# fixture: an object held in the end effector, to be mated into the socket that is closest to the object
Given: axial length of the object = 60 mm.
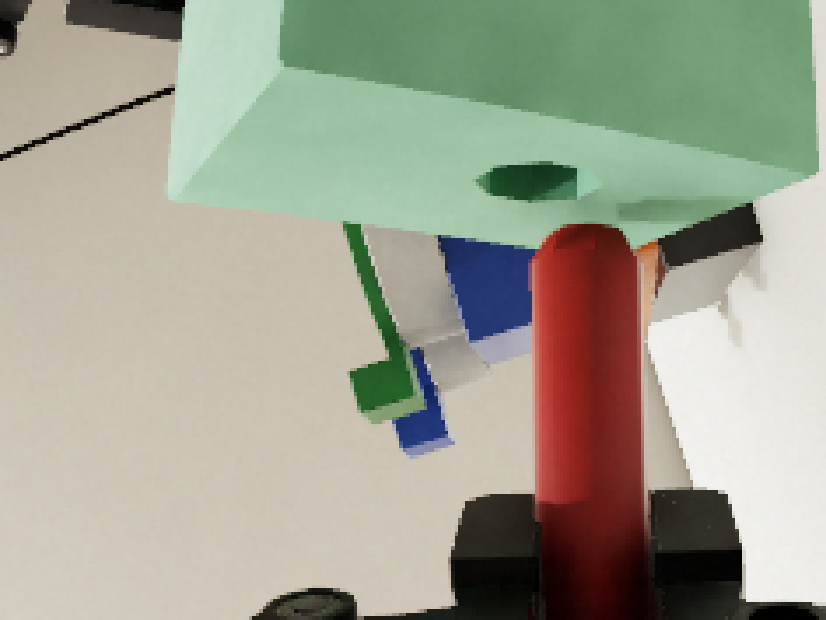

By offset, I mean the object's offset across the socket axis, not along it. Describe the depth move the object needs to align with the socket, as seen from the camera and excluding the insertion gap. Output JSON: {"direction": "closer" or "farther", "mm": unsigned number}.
{"direction": "closer", "mm": 9.0}

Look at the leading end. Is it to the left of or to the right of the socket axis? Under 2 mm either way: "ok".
right

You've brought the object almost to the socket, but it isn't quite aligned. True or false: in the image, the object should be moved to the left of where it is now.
True
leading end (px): (586, 233)
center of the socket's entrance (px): (538, 182)
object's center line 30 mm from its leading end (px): (593, 543)
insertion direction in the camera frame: [-0.01, -1.00, 0.08]
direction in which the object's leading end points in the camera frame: [-0.03, -1.00, 0.10]
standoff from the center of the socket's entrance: 2.2 mm
